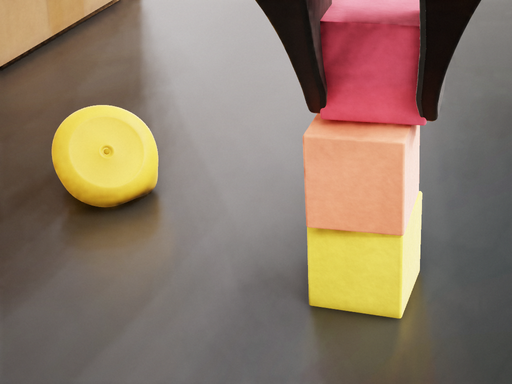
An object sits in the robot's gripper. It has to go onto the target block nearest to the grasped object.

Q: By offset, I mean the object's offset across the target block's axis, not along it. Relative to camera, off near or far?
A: Far
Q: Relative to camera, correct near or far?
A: Near
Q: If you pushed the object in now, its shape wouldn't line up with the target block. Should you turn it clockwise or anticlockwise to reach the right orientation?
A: Turn it clockwise.
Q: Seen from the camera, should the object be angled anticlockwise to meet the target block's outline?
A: No
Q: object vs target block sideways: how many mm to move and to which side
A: 5.4 mm, left
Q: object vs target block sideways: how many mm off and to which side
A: 5.4 mm, right
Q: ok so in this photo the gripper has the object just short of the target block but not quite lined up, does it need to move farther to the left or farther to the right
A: farther to the left
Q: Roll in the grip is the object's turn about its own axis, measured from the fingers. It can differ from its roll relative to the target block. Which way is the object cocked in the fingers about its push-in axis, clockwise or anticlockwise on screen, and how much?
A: anticlockwise, 2°
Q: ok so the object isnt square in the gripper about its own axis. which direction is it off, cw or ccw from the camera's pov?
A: ccw
